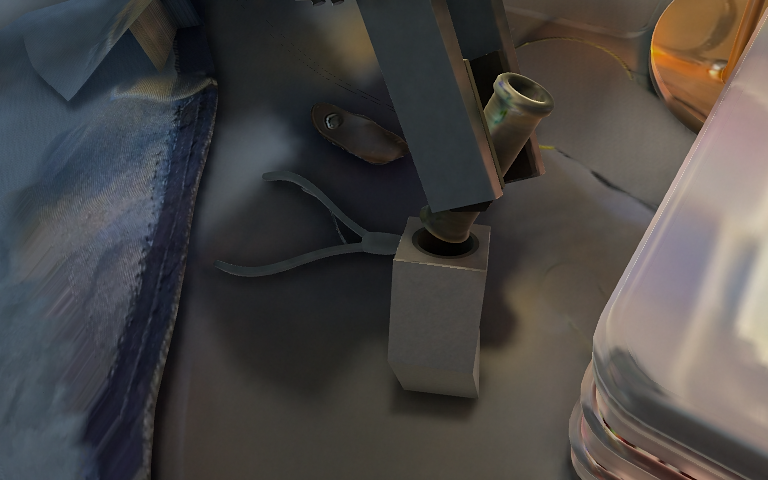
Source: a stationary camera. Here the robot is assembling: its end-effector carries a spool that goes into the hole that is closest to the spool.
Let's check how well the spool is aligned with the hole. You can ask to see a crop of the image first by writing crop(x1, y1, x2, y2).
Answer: crop(280, 50, 560, 330)
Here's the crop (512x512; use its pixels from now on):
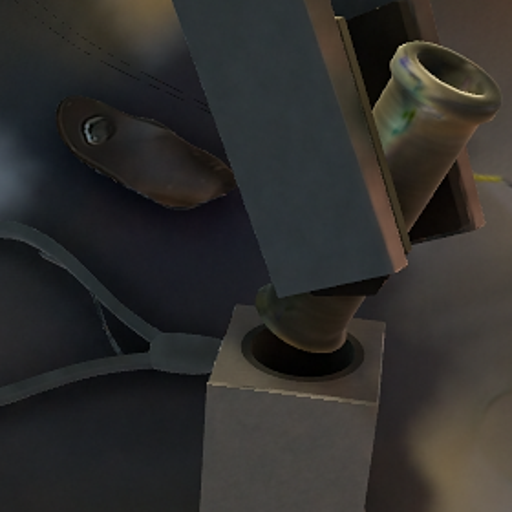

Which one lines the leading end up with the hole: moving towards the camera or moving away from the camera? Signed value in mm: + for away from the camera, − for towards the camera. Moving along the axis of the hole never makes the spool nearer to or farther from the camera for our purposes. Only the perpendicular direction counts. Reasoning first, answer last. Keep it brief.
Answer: Leading end at (301, 316), hole at (302, 348)
Gap along the axis ≈ 8.3 mm
Pushed straight in, it lands at (297, 354)
Its miss has a component of 6.5 px towards the camera
Scale that way ≈ 2.41 px/mm
Offset = 6.5 / 2.41 = 2.7 mm
So: 2.7

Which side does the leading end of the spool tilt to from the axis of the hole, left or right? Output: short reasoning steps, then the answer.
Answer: Leading end at (301, 316)
50 mm back along its center line: (430, 89)
If it were straight, that would be at (327, 50)
The difference has a component of 105.7 px right
At about 6.1 px/mm, that's 105.7 / 6.1 = 17.3 mm
Its tail end leans asin(17.3 / 50) = 20° that way, so its leading end points left
So: left

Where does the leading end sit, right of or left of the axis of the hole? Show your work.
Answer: Leading end at (301, 316), hole at (302, 348)
Gap along the axis ≈ 8.3 mm
Pushed straight in, it lands at (297, 354)
Its miss has a component of 4.4 px left
Scale that way ≈ 5.19 px/mm
Offset = 4.4 / 5.19 = 0.8 mm
So: left

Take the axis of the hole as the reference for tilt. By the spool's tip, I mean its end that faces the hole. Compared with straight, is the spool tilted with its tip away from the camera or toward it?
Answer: It's tilted with its tip away from the camera.

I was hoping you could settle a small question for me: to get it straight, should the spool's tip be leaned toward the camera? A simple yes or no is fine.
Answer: Yes

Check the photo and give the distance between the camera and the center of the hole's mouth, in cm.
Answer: 22.0 cm

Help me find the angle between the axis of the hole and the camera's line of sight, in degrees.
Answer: 62

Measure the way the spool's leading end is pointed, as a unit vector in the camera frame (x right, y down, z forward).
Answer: [-0.37, 0.73, 0.58]

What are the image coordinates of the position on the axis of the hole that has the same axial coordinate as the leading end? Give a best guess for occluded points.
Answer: (306, 310)
